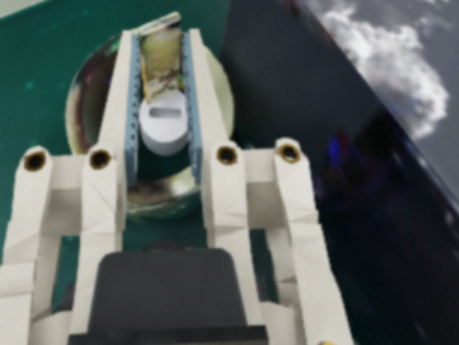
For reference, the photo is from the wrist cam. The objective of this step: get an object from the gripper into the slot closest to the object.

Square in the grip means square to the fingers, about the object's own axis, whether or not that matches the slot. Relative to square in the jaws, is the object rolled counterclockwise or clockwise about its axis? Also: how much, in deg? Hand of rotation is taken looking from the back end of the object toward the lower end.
23° counterclockwise

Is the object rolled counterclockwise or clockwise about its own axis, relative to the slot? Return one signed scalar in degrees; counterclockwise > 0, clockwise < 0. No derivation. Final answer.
+27

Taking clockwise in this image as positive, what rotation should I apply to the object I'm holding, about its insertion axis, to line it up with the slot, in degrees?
+27°

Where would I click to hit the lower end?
(161, 95)

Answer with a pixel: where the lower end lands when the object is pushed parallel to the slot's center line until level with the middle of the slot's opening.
(162, 114)

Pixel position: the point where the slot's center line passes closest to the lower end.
(165, 94)

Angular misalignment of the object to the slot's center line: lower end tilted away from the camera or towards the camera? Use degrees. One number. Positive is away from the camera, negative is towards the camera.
+1

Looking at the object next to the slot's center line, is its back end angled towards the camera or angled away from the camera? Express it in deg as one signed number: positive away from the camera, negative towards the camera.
-1

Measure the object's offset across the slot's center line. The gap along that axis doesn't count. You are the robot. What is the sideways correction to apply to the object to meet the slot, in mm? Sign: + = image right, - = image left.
+2 mm

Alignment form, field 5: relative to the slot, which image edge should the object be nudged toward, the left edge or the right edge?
Right edge

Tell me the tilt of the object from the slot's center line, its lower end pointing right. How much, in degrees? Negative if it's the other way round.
0

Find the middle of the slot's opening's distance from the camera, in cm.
28.1 cm

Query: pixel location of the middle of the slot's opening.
(165, 113)

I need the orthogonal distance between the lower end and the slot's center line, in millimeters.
2
